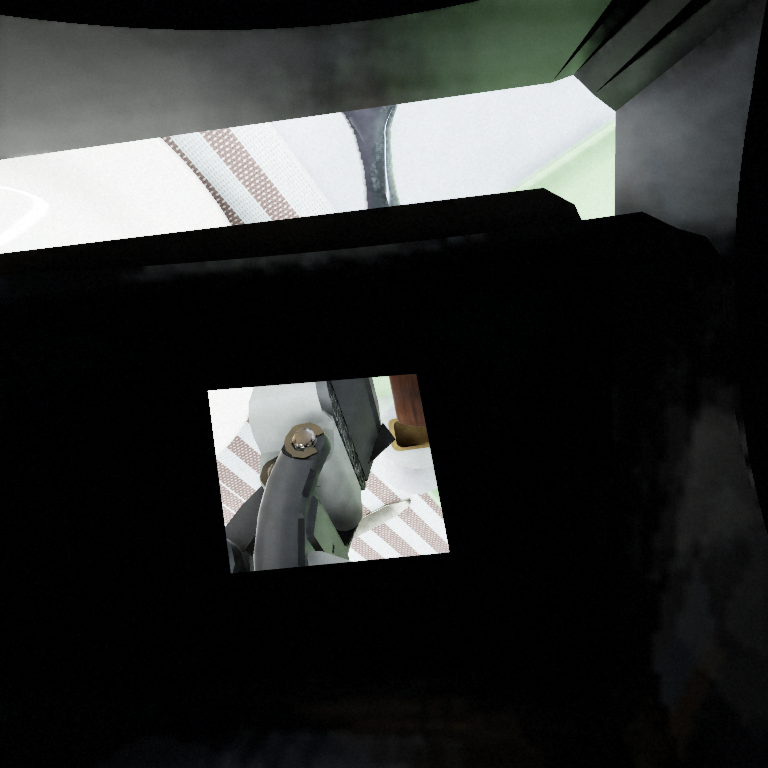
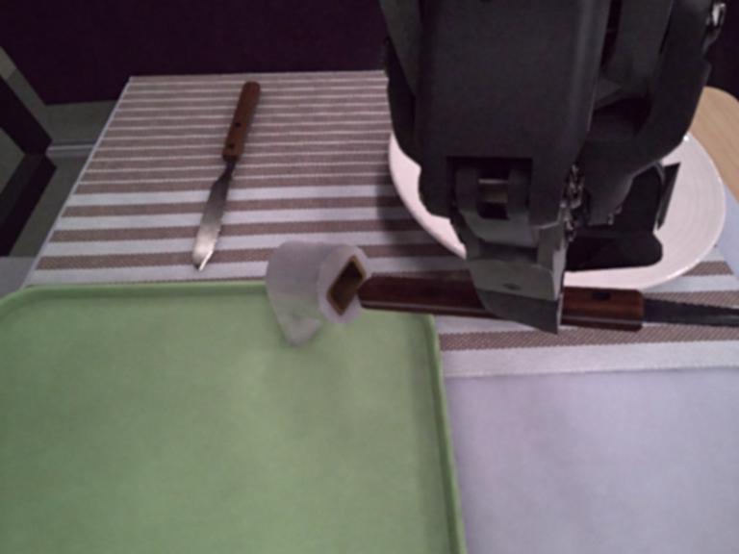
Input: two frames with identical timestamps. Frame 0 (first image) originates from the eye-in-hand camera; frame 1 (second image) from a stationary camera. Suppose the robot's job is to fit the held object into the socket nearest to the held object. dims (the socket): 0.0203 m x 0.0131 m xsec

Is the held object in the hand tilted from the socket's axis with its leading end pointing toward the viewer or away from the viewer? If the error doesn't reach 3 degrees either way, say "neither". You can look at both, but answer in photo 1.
neither

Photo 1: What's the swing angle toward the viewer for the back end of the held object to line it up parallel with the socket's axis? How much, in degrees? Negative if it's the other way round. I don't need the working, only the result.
-0.9

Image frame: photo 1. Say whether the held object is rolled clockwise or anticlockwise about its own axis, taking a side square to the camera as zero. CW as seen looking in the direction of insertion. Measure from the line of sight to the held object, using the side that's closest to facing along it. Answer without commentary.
Clockwise

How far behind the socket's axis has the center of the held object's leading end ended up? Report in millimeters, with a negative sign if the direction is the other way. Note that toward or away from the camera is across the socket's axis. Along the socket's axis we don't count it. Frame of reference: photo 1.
2.8

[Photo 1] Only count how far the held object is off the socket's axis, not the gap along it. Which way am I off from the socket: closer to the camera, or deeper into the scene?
Deeper into the scene.

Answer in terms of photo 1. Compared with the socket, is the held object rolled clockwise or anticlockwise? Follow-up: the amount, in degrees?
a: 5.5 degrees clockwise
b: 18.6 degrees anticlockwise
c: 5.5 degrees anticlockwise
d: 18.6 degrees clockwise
d

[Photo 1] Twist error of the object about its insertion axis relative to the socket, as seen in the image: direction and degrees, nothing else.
clockwise 18.6°

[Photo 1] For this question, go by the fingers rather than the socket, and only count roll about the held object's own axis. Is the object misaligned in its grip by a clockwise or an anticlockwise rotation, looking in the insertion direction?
Clockwise

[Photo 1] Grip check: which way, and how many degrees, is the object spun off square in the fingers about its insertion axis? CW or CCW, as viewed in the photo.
CW 13.8°

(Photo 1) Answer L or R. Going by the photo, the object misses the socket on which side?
L

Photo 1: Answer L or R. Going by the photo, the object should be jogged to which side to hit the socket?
R

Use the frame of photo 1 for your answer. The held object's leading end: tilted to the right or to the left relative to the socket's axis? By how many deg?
6.0 degrees right

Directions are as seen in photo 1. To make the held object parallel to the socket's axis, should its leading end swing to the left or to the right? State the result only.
Left
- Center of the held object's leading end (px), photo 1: [416, 418]
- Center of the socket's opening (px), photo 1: [417, 431]
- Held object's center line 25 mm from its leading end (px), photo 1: [412, 390]
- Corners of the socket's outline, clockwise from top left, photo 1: [393, 421], [436, 415], [442, 442], [397, 448]
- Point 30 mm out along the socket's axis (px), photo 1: [420, 399]
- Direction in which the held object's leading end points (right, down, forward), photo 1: [0.13, 0.50, 0.86]
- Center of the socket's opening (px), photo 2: [347, 285]
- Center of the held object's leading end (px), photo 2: [363, 291]
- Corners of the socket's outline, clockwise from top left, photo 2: [352, 257], [364, 277], [342, 312], [328, 293]
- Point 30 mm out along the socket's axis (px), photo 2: [405, 295]
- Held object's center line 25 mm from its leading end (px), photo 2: [415, 295]
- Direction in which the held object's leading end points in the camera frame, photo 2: [-0.84, -0.05, 0.54]
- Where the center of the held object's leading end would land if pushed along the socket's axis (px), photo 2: [350, 289]
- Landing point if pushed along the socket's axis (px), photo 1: [416, 426]
